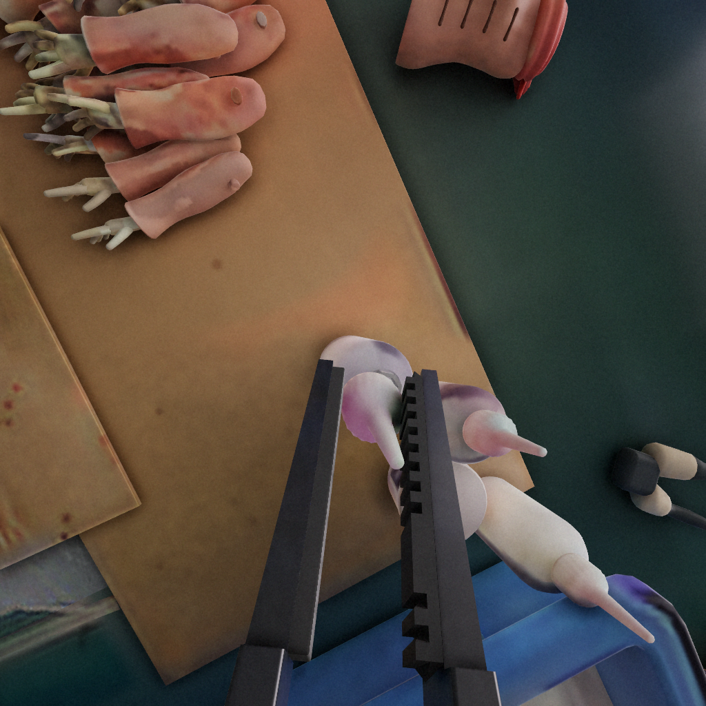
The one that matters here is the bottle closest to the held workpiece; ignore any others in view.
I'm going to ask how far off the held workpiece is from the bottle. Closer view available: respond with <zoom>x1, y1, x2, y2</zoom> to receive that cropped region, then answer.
<zoom>290, 320, 470, 500</zoom>
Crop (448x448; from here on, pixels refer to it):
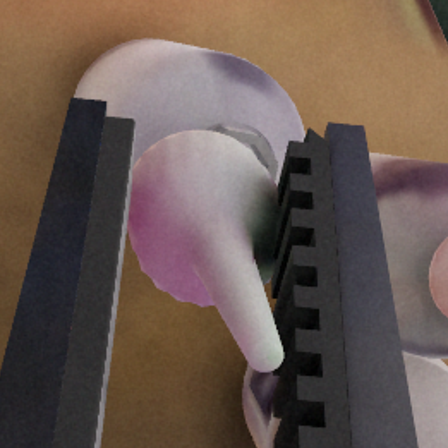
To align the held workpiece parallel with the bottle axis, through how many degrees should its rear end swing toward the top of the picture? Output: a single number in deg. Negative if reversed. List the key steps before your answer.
Leading end at (195, 198)
30 mm back along its center line: (248, 325)
If it were straight, that would be at (249, 269)
The difference has a component of 57.0 px toward the bottom of the picture
At about 12.34 px/mm, that's 57.0 / 12.34 = 4.6 mm
Its rear end leans asin(4.6 / 30) = 9° that way, so its leading end points toward the top of the picture
Answer: +9
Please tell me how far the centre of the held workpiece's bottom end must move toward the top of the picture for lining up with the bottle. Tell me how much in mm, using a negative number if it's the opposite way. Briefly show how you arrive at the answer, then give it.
Leading end at (195, 198), bottle at (235, 173)
Gap along the axis ≈ 28.4 mm
Pushed straight on, it lands at (167, 161)
Its miss has a component of 12.6 px toward the top of the picture
Scale that way ≈ 6.9 px/mm
Offset = 12.6 / 6.9 = 1.8 mm
Answer: -1.8
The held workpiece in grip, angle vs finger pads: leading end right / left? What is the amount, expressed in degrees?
8° left
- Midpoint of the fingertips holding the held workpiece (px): (210, 160)
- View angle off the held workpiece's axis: 21°
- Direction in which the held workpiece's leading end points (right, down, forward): [-0.10, -0.21, 0.97]
